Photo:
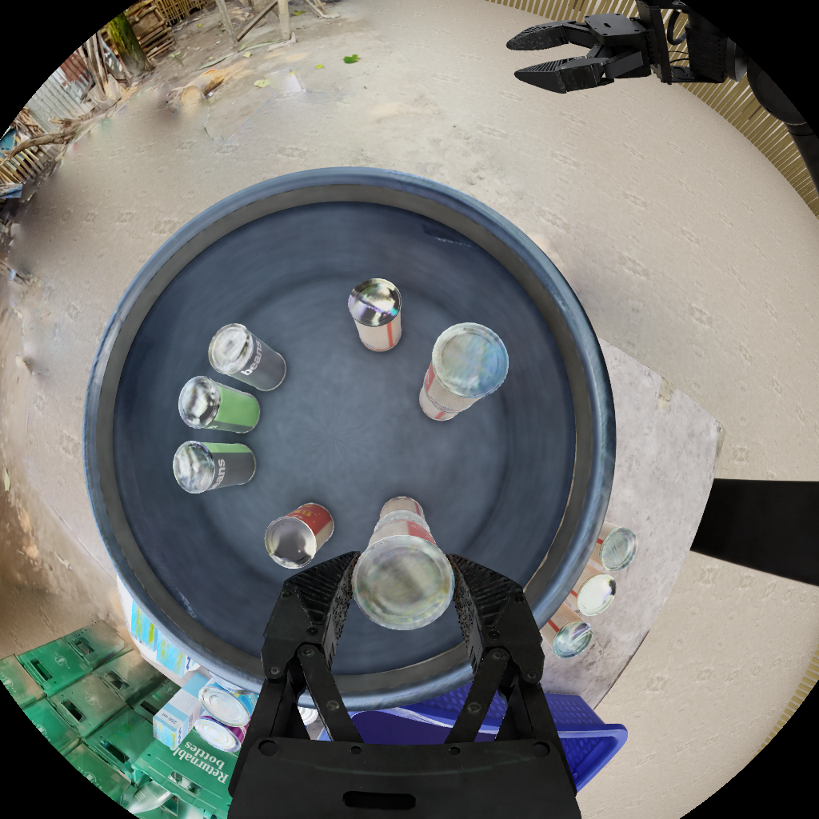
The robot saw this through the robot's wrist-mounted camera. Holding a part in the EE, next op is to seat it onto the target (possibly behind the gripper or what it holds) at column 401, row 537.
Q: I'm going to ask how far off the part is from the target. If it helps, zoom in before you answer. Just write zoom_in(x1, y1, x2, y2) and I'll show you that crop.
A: zoom_in(310, 460, 500, 650)
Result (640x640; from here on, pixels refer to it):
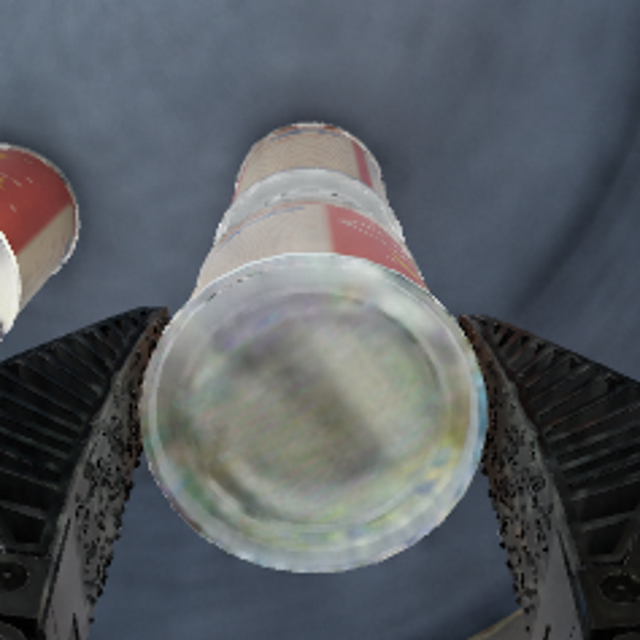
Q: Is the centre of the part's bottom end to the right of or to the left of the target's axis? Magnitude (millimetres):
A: Right, 0.4 mm
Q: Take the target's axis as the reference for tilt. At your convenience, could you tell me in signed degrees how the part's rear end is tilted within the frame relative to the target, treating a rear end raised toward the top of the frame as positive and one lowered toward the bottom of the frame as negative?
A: +6°
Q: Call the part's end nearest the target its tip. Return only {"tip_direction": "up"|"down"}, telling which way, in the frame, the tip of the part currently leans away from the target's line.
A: {"tip_direction": "down"}
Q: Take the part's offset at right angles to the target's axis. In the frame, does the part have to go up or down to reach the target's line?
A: It has to go down in the frame.
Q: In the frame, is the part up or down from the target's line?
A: It's up from the line in the frame.
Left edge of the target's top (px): (211,260)
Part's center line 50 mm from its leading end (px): (311,360)
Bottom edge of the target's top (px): (309,351)
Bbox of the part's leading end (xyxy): [195, 196, 425, 415]
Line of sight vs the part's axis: 11°
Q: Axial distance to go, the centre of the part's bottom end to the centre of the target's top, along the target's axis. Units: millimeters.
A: Hard to tell from this far: roughly 32 to 64 mm. A closer look would settle it.
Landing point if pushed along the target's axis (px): (310,252)
